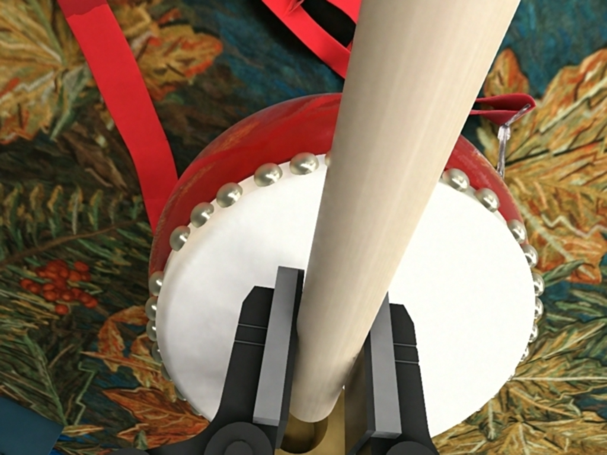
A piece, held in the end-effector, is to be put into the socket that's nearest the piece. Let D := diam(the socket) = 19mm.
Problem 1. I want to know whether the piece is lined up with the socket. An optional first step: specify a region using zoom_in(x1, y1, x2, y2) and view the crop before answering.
zoom_in(180, 255, 380, 455)
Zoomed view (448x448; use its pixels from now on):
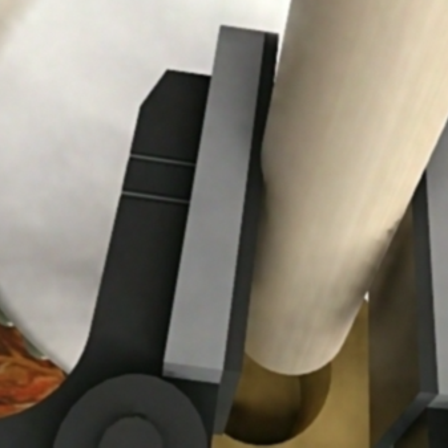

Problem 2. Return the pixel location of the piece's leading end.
(287, 317)

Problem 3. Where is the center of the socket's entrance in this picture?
(261, 362)

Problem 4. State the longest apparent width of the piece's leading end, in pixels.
121

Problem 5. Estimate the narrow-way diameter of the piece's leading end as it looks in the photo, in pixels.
113

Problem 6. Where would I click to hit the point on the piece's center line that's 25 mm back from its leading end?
(319, 219)

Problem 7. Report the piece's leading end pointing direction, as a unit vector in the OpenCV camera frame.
[-0.13, 0.72, 0.69]

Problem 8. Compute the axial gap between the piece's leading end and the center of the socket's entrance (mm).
7.0

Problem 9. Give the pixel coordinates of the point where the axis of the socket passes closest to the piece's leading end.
(272, 349)

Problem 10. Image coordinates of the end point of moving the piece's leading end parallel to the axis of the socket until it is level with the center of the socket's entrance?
(275, 332)

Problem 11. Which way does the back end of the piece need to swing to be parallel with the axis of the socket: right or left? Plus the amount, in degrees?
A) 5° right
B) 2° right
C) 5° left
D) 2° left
A

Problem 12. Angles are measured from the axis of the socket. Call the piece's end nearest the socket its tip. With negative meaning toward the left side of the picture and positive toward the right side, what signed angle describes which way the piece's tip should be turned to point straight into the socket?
-5°

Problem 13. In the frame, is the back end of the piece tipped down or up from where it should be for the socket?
up

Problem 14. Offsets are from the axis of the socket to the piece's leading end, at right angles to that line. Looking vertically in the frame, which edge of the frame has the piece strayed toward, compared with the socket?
The top edge

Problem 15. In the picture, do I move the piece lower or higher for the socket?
Move it lower in the picture.

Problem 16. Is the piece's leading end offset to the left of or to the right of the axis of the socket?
Right
